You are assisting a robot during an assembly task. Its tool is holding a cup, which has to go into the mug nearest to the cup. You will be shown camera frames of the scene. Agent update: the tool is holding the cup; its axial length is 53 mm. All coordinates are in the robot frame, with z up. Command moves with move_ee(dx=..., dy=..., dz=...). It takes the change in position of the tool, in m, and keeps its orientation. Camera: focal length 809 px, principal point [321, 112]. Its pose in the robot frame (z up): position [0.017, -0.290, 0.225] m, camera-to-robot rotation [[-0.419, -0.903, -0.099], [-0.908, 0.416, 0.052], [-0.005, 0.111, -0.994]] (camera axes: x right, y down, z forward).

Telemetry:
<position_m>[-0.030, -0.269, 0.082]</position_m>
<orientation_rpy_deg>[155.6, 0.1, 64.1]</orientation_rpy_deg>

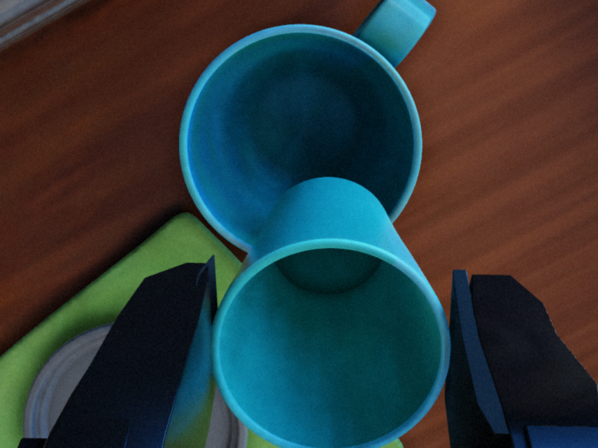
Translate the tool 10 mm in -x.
move_ee(dx=-0.010, dy=0.000, dz=0.000)
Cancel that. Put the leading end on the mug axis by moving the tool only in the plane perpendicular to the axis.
move_ee(dx=0.022, dy=-0.003, dz=0.000)
